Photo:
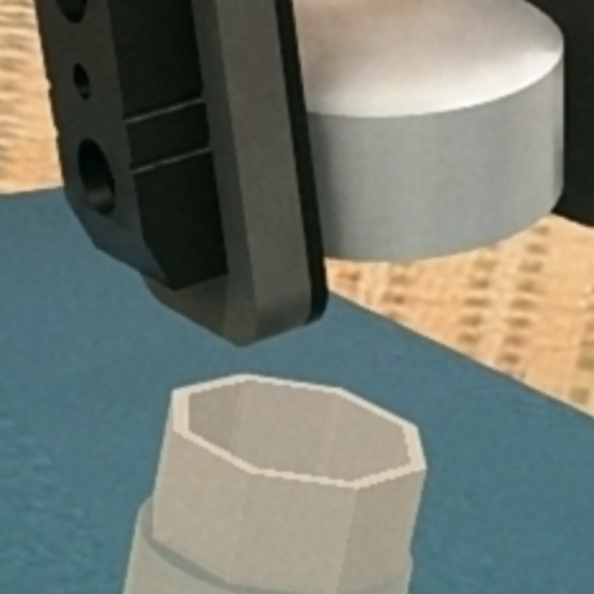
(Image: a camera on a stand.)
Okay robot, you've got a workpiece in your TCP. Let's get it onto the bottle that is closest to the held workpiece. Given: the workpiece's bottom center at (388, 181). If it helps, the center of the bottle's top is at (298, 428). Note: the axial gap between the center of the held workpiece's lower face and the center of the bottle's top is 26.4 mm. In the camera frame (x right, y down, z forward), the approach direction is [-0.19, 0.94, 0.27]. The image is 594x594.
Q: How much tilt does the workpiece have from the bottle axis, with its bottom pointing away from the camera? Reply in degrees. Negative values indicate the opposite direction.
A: +10

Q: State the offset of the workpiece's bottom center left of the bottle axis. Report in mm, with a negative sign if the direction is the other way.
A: -3.5

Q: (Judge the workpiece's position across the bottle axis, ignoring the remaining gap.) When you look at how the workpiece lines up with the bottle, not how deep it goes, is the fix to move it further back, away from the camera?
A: Yes

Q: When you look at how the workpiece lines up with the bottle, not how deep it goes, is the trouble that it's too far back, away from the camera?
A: No
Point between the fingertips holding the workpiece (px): (402, 179)
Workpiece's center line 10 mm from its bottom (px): (385, 76)
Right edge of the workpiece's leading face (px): (562, 183)
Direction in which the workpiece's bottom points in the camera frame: [0.02, 0.91, 0.42]
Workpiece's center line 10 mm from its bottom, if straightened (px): (410, 72)
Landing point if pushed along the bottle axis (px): (331, 457)
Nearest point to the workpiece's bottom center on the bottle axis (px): (352, 158)
